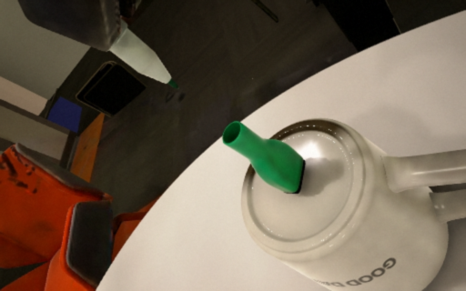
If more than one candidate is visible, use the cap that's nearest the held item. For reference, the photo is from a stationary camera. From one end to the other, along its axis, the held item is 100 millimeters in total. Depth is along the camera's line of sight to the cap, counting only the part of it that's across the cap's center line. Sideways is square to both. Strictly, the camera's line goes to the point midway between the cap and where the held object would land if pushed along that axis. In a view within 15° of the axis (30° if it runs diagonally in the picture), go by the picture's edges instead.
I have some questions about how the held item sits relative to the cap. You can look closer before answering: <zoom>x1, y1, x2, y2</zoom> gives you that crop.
<zoom>100, 10, 310, 220</zoom>
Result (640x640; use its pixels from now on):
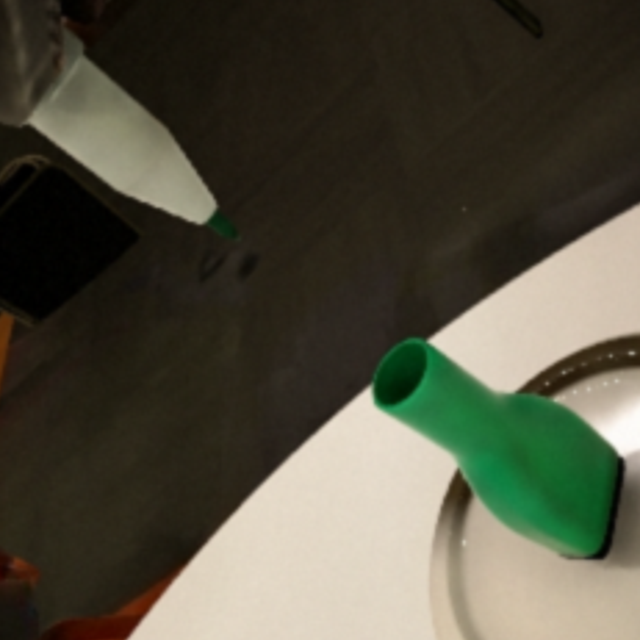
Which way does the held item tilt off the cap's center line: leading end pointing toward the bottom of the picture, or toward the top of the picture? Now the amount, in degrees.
4 degrees down
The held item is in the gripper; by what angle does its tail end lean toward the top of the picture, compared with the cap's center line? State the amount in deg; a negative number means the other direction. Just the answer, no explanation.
4
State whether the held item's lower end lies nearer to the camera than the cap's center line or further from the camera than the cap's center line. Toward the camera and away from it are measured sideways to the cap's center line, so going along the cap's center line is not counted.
further
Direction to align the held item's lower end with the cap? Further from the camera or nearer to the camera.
nearer
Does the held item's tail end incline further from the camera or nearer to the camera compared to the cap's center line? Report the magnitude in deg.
2 degrees further
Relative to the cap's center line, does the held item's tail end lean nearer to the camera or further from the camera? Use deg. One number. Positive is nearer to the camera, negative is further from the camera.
-2
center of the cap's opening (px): x=400, y=373
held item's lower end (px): x=241, y=241
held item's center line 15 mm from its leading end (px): x=134, y=153
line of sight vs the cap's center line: 54 degrees
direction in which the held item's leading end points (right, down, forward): [0.64, 0.50, 0.58]
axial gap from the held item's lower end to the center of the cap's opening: 27.0 mm
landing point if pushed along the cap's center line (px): x=401, y=353
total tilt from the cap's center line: 5 degrees
